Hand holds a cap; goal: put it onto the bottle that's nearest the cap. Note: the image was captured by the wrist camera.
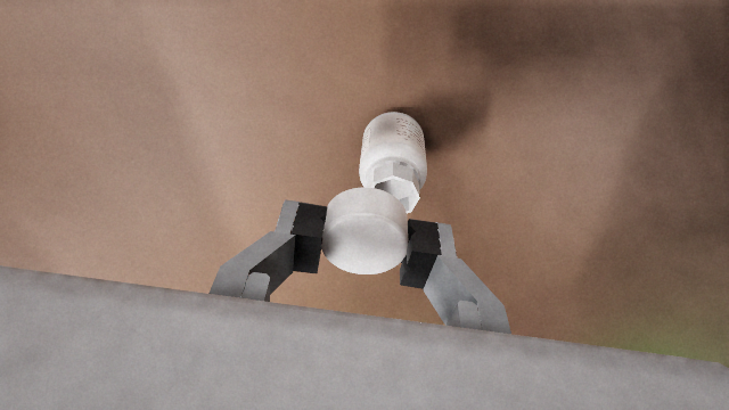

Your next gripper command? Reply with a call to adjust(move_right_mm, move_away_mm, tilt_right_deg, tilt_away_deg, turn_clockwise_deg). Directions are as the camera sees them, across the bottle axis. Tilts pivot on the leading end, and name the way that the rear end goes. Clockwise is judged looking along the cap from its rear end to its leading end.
adjust(10.4, 17.7, -1, -2, 0)
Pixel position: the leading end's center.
[366, 218]
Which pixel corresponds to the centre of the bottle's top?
[392, 197]
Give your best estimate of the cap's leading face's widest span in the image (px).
82 px
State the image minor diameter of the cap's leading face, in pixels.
59 px
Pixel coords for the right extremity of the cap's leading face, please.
[407, 220]
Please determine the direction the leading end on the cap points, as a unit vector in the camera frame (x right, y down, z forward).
[0.05, -0.66, 0.75]
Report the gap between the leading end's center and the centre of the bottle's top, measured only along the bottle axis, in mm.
34.7 mm
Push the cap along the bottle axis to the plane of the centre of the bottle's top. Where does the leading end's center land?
[370, 164]
